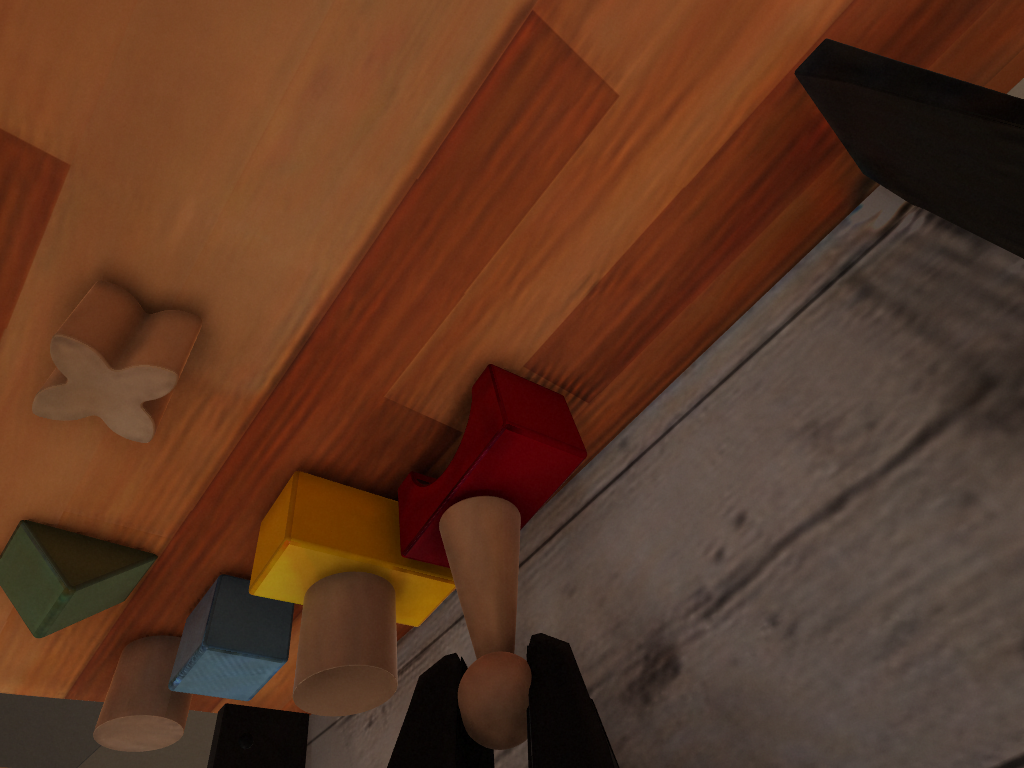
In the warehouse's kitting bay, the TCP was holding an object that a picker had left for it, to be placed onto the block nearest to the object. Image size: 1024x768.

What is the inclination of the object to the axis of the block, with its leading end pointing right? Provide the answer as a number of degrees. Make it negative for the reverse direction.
3
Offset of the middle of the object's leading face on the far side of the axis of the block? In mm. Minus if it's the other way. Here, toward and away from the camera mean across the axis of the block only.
1.6
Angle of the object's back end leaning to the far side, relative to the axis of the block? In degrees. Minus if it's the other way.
1
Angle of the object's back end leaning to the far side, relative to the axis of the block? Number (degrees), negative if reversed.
1
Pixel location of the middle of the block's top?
(491, 509)
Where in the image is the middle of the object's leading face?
(480, 521)
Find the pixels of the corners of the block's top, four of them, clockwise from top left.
(505, 424), (590, 457), (480, 577), (399, 558)
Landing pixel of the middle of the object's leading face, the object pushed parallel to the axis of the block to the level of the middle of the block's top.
(479, 515)
